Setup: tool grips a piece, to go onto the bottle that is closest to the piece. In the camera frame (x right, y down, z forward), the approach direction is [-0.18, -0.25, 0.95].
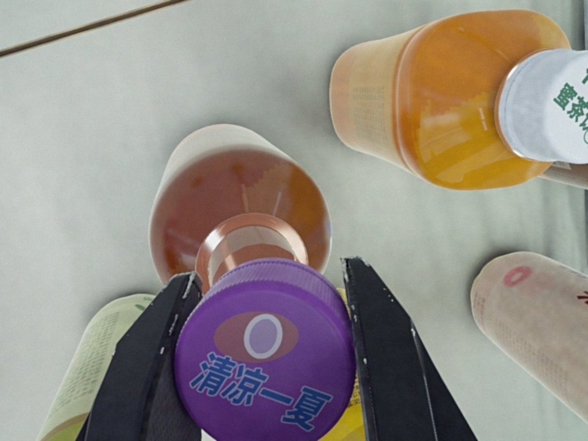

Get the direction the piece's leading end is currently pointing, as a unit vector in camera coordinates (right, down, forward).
[0.05, -0.12, 0.99]
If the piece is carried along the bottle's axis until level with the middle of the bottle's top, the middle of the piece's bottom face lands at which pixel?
(256, 277)
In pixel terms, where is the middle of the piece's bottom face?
(274, 333)
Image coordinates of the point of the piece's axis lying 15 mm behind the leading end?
(265, 364)
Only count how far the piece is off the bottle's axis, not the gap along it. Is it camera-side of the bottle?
Yes.
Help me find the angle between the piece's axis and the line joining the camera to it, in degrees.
20°
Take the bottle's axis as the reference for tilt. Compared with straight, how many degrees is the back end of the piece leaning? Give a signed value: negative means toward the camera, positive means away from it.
-11°
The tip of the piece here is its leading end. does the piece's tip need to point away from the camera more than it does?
no
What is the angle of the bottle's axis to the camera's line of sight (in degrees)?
23°
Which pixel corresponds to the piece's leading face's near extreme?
(253, 259)
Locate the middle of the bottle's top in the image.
(260, 290)
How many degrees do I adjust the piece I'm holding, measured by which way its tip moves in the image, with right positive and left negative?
-11°
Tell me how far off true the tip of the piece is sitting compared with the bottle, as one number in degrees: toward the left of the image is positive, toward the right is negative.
-11°
